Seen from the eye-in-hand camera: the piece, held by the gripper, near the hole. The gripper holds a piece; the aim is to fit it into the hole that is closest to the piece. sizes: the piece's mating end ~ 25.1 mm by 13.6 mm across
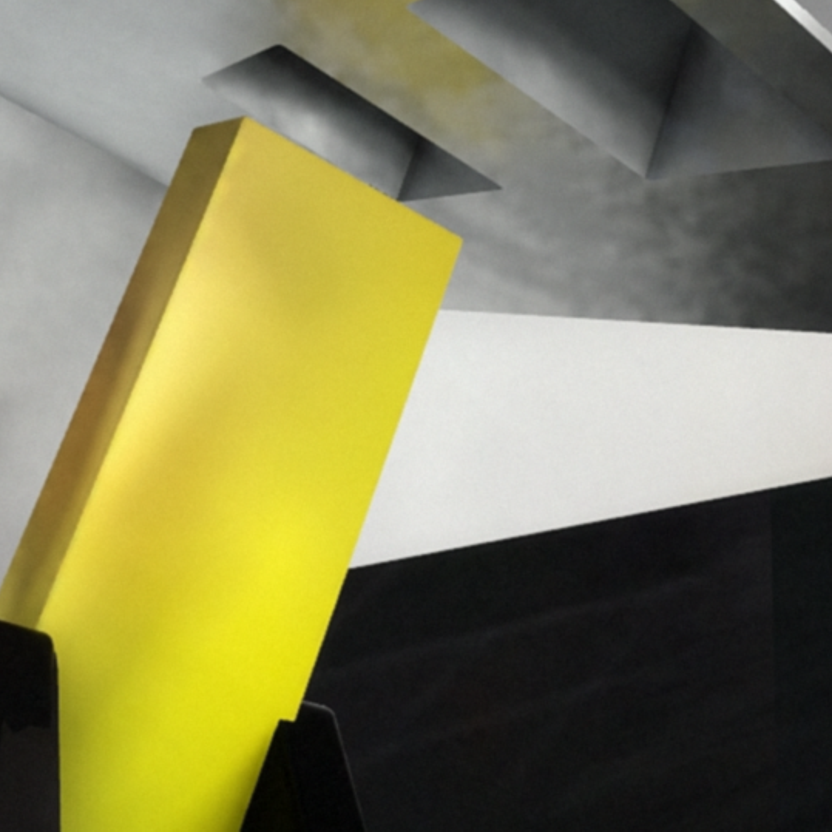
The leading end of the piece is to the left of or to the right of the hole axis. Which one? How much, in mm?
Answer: 0 mm
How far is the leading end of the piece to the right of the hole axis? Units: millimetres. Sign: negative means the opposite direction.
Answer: 0
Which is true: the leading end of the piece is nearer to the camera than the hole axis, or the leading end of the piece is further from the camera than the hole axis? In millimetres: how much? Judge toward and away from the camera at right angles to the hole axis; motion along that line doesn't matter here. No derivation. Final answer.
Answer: 0 mm
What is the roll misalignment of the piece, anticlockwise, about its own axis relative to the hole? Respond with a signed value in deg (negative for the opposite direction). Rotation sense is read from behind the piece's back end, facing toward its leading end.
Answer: 4
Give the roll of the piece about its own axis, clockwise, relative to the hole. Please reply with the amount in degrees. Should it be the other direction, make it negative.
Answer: -4
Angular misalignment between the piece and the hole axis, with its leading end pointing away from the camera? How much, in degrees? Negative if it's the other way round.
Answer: -2
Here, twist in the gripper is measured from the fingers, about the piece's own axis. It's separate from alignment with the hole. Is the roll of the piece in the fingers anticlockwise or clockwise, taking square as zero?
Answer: Anticlockwise
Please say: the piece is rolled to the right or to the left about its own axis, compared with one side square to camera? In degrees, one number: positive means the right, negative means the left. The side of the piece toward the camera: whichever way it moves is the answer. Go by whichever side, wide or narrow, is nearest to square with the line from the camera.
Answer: 27
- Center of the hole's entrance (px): x=347, y=133
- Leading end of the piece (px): x=328, y=176
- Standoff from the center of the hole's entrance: 5 mm
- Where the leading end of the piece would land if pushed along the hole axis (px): x=344, y=132
